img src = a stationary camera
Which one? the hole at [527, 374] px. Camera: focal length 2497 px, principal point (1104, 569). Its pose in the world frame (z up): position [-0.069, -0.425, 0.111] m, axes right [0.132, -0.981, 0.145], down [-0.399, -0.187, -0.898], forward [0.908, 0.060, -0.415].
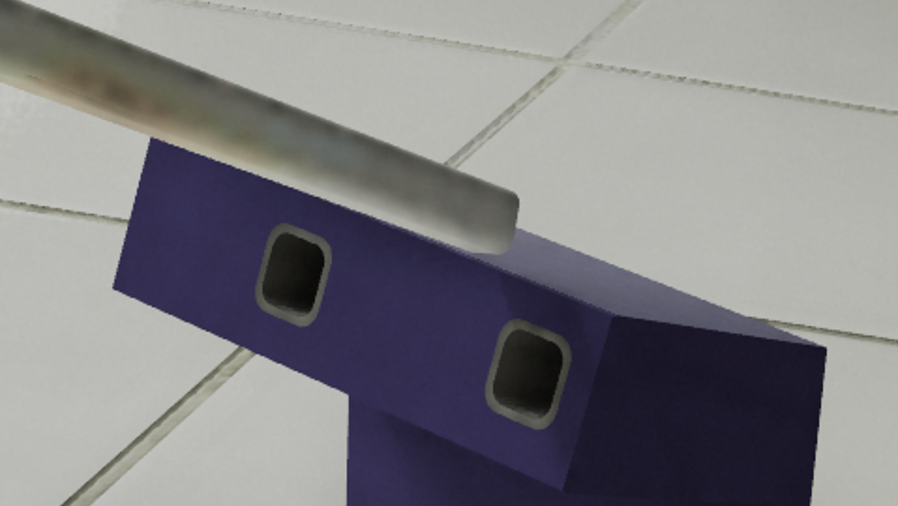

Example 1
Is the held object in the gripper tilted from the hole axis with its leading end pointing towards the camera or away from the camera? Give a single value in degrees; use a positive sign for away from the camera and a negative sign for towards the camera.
1
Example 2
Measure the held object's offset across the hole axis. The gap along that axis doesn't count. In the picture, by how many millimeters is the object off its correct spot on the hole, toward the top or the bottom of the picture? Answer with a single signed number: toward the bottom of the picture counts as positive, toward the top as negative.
-10.7 mm
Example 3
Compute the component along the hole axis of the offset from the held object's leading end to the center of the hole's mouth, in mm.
2.7 mm
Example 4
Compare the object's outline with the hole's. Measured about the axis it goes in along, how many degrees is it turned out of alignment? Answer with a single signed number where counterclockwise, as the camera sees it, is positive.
+13 degrees
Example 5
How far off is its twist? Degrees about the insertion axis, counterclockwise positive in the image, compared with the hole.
+13
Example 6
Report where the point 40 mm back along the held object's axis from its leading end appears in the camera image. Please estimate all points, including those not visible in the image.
(48, 56)
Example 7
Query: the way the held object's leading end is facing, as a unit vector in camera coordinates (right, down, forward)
[0.44, 0.12, 0.89]
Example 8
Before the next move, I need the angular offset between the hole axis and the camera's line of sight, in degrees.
42 degrees
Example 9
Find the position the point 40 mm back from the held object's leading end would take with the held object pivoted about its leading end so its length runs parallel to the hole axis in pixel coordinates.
(26, 132)
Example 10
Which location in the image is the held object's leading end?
(491, 221)
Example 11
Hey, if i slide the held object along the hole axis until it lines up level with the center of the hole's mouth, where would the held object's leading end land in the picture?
(516, 226)
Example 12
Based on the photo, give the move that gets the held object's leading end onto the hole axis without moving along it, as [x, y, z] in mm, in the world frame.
[-4.9, -3.1, -9.5]
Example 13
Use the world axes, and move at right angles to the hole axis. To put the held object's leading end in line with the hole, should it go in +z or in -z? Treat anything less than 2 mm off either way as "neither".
-z
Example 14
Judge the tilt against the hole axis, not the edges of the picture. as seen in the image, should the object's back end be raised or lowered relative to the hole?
it should be lowered.
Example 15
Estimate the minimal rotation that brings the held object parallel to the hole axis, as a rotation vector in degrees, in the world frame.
[-3, -6, 0]
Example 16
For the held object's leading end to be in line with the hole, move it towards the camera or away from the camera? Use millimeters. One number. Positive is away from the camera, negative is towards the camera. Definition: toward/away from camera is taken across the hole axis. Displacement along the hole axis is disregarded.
-3.1
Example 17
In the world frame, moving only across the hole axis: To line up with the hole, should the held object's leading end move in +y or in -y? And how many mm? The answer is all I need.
-y, 3.1 mm
